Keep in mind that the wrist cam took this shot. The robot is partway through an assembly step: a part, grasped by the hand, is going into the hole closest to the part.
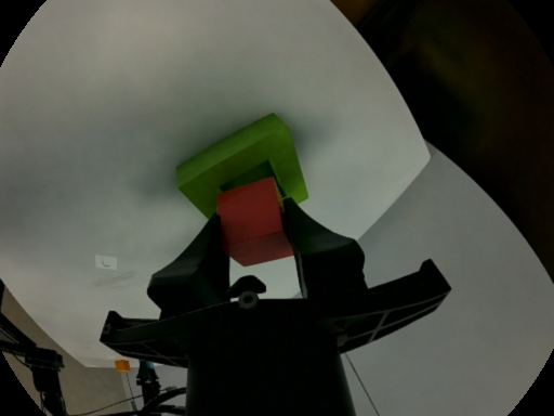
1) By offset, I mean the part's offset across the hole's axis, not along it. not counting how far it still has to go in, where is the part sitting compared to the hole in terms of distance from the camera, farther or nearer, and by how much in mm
nearer, 1.9 mm
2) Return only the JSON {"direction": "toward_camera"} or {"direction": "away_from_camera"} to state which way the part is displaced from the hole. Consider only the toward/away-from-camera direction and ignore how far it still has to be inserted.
{"direction": "toward_camera"}
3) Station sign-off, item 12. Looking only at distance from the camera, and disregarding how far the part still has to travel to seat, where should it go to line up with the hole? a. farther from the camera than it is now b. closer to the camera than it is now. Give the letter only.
a
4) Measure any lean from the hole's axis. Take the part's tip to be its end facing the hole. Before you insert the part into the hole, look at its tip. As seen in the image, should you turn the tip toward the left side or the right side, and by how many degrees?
The left side, 16 degrees
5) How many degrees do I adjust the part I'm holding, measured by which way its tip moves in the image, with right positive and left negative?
-16°
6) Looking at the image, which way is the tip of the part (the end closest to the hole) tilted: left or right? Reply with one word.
right
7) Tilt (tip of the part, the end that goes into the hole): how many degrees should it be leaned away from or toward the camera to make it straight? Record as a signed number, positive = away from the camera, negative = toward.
3°
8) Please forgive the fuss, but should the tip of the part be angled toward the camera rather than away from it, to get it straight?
No
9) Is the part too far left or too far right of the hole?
left
